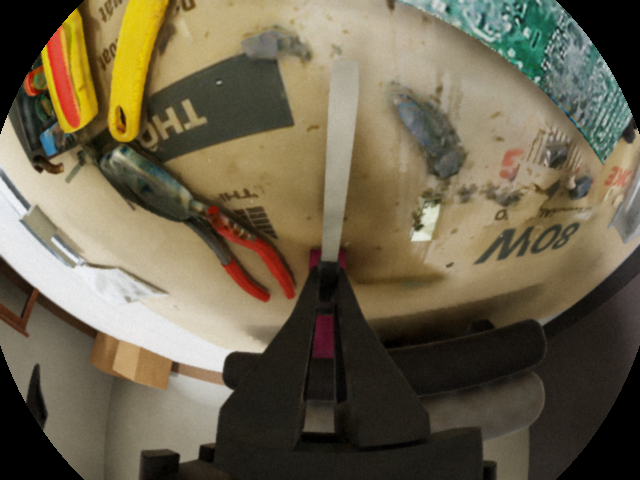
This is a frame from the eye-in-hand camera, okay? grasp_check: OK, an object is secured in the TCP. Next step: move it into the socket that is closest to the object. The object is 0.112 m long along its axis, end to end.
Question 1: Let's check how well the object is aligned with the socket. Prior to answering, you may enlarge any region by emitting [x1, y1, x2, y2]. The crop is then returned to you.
[280, 250, 380, 350]
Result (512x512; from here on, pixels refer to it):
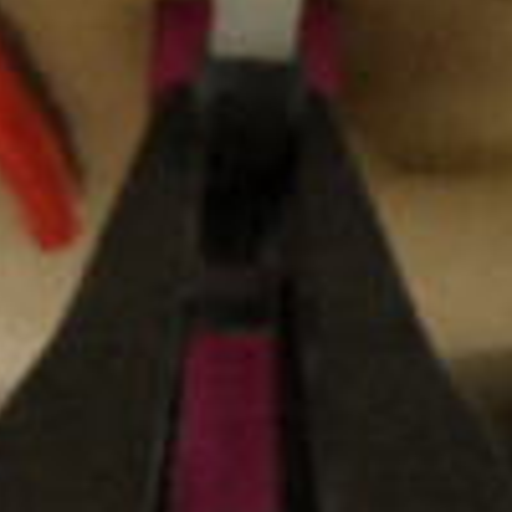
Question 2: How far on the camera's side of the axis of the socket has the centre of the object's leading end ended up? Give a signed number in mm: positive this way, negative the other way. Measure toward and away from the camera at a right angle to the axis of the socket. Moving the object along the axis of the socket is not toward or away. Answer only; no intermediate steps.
2.2
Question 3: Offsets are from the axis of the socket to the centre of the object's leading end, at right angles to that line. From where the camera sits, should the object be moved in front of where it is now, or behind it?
behind
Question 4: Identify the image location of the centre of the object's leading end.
(232, 244)
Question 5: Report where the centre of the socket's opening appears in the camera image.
(227, 292)
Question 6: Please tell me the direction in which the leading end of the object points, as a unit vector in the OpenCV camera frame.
[-0.02, 0.63, 0.78]
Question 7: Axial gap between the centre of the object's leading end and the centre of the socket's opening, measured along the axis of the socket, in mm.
19.0 mm
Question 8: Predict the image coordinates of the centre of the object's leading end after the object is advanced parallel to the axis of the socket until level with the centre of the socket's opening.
(227, 308)
